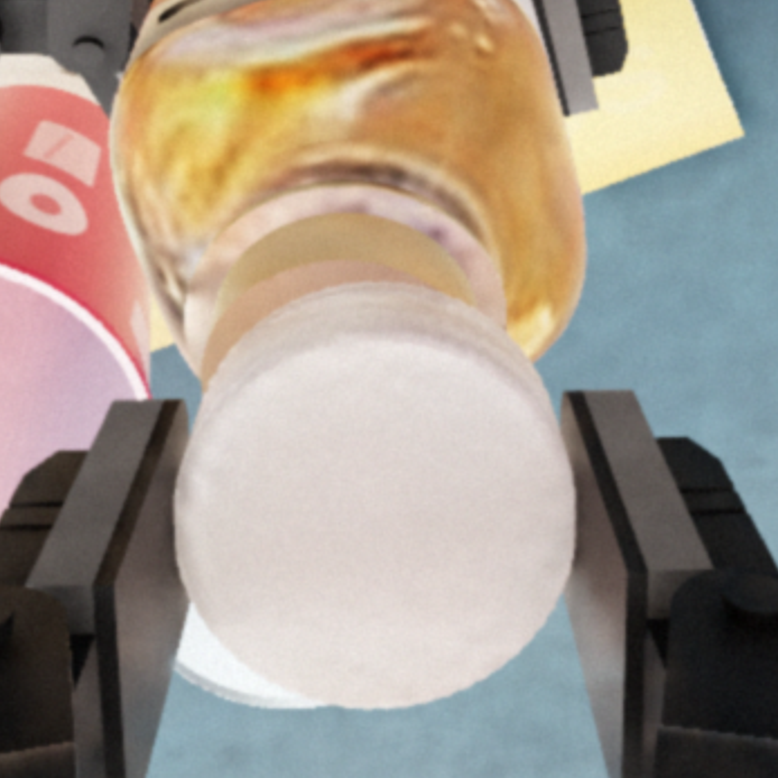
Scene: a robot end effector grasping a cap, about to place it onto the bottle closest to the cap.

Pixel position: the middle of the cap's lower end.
(376, 455)
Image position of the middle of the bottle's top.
(344, 382)
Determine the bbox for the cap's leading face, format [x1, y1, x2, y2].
[193, 280, 558, 621]
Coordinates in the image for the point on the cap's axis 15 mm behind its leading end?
(376, 522)
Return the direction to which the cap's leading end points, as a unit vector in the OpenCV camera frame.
[-0.03, -0.20, 0.98]
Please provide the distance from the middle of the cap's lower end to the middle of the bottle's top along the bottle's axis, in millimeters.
10 mm
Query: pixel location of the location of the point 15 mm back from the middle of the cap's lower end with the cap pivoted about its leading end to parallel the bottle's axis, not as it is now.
(373, 559)
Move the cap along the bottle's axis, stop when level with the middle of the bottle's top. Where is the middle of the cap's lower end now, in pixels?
(378, 394)
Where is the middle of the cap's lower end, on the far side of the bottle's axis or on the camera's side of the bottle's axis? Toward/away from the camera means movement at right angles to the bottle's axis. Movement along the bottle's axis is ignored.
Far side
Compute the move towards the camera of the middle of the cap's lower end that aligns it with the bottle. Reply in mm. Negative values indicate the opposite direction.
1
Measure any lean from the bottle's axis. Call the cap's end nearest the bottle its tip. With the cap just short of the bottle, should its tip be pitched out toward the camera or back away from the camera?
Out toward the camera
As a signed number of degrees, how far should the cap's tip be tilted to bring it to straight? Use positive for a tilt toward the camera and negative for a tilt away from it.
+16°
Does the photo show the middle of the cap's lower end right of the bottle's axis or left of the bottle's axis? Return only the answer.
Right
